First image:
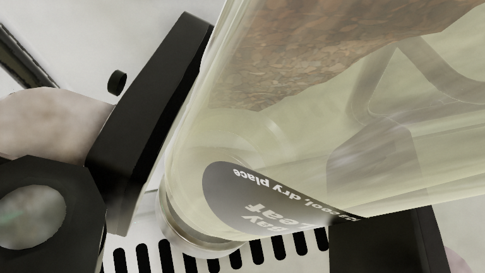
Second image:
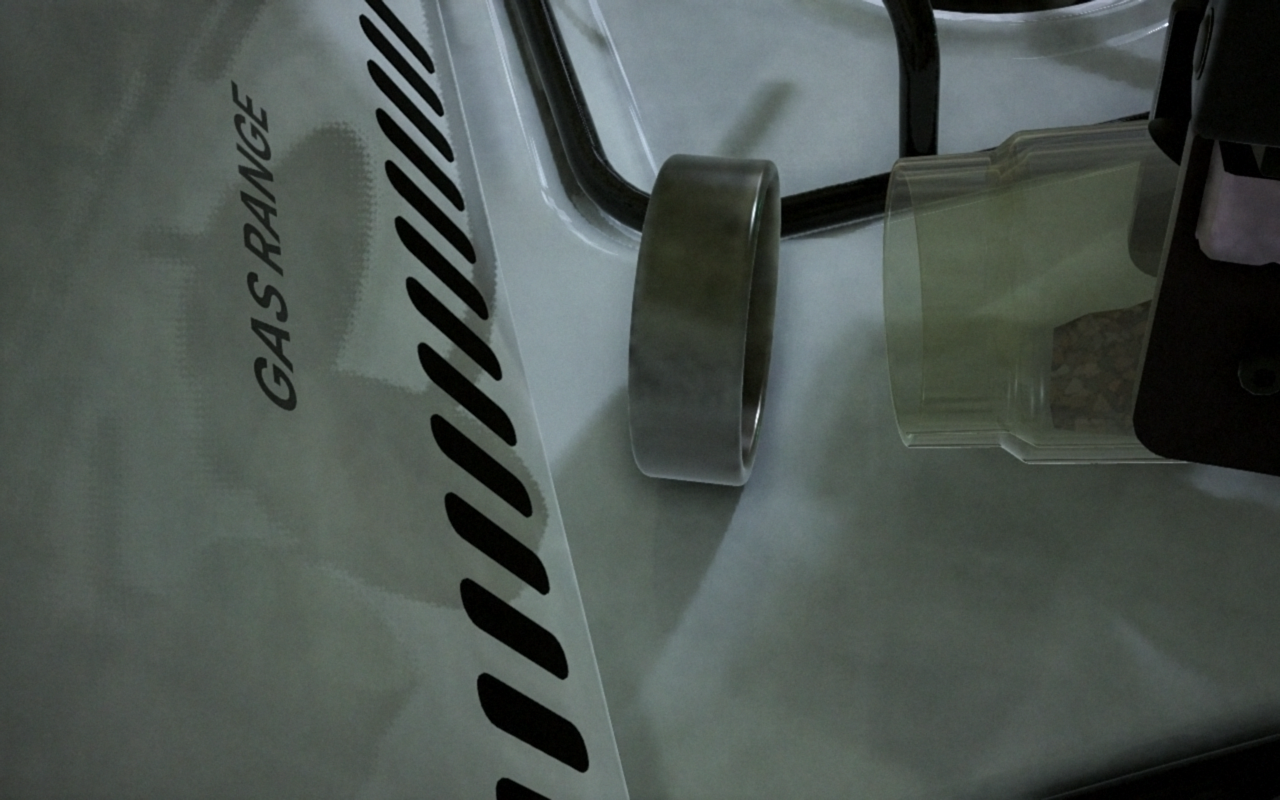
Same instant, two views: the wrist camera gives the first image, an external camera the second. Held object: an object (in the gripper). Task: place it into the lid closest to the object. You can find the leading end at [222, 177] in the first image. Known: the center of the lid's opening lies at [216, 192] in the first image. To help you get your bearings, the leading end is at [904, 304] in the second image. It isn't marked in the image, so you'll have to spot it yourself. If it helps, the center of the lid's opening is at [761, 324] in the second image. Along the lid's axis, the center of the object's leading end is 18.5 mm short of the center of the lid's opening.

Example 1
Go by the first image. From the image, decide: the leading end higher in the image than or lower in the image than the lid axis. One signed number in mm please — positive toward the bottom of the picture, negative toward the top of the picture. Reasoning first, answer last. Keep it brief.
Leading end at [222, 177], lid at [216, 192]
Gap along the axis ≈ 18.5 mm
Pushed straight in, it lands at [208, 199]
Its miss has a component of 7.6 px toward the bottom of the picture
Scale that way ≈ 2.39 px/mm
Offset = 7.6 / 2.39 = 3.2 mm
So: +3.2

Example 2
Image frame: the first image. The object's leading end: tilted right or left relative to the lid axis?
left

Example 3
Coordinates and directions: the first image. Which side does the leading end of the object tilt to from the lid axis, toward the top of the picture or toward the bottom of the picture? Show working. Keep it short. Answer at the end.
Leading end at [222, 177]
50 mm back along its center line: [307, 106]
If it were straight, that would be at [294, 66]
The difference has a component of 34.4 px toward the bottom of the picture
At about 3.62 px/mm, that's 34.4 / 3.62 = 9.5 mm
Its tail end leans asin(9.5 / 50) = 11° that way, so its leading end points toward the top of the picture
So: up
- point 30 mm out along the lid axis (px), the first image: [242, 153]
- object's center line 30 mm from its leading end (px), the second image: [1146, 292]
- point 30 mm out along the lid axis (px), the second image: [990, 344]
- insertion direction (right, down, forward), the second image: [-0.98, -0.09, 0.17]
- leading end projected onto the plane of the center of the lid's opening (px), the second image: [764, 292]

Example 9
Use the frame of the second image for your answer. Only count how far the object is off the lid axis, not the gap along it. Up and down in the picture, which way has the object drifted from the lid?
Up

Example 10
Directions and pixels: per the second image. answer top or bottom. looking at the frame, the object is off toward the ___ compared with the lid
top
